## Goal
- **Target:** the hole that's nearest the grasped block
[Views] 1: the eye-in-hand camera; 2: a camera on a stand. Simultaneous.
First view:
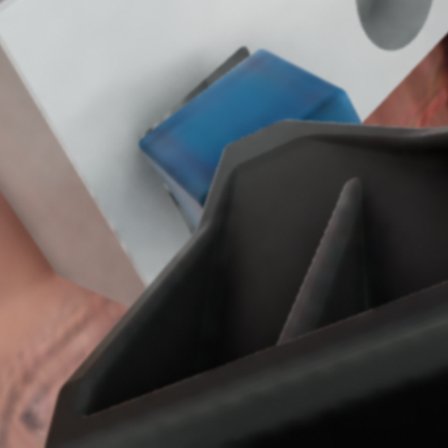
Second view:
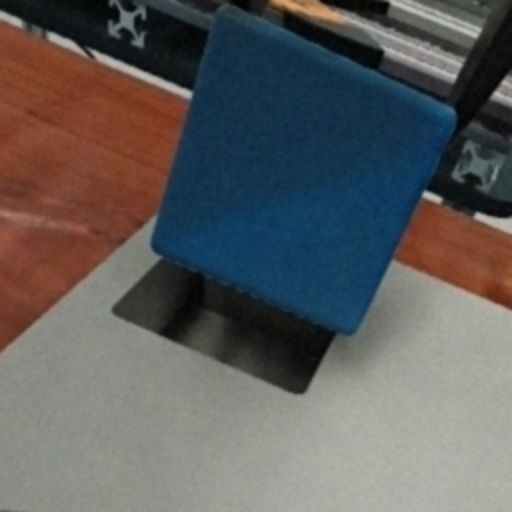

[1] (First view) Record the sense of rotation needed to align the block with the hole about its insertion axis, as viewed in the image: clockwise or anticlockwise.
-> clockwise

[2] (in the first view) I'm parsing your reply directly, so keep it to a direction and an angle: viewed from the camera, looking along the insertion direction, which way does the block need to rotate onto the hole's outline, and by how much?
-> clockwise 6°

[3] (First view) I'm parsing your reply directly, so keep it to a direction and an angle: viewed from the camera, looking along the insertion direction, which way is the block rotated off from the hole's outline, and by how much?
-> counterclockwise 6°

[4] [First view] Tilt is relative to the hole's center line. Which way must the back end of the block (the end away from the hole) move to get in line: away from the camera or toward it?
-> Away from the camera

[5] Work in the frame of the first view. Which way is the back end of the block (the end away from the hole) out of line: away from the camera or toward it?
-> Toward it

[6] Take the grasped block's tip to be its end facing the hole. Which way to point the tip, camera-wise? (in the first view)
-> Toward the camera.

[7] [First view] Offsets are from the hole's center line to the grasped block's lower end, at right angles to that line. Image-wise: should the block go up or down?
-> Down

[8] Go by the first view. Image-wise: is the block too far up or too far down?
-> Too far up

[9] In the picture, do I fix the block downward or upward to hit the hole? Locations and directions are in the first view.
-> Fix it downward in the picture.

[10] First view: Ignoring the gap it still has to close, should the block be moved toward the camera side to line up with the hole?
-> No

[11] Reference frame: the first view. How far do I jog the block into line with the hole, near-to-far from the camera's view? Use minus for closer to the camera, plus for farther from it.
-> +2.7 mm

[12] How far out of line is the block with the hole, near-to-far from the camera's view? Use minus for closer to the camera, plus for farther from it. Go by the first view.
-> -2.7 mm

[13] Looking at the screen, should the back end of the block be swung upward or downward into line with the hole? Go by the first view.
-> upward

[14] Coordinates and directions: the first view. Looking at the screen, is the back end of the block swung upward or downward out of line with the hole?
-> downward
